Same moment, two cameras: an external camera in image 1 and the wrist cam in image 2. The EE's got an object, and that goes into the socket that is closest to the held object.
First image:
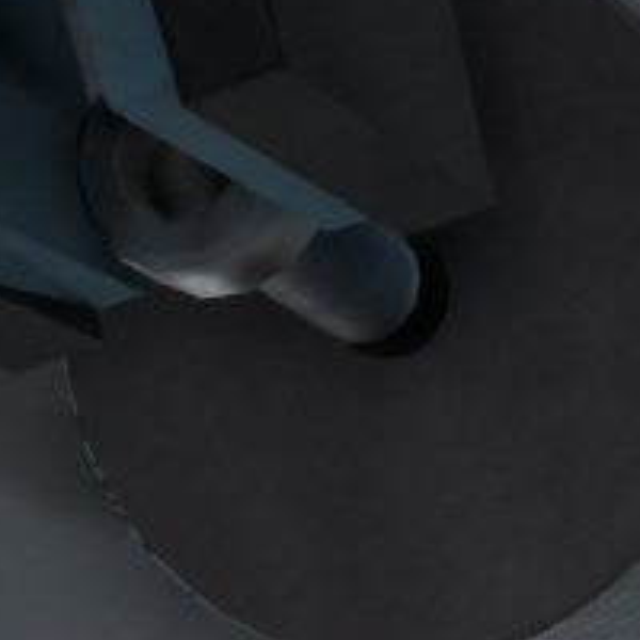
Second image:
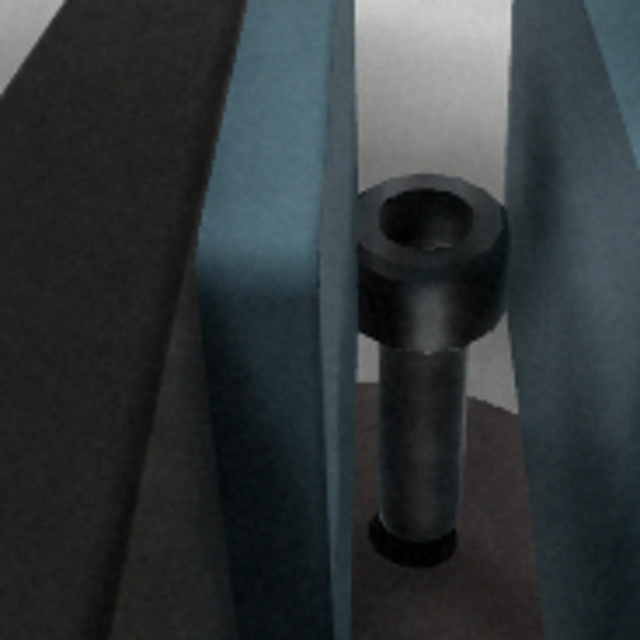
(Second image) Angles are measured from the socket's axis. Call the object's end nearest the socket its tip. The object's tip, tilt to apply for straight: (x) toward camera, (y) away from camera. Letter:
x
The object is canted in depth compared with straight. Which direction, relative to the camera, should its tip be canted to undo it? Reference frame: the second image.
Toward the camera
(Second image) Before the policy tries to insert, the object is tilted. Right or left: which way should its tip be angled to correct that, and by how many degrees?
Left, 8 degrees
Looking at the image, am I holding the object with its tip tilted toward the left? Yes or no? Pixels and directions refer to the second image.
No
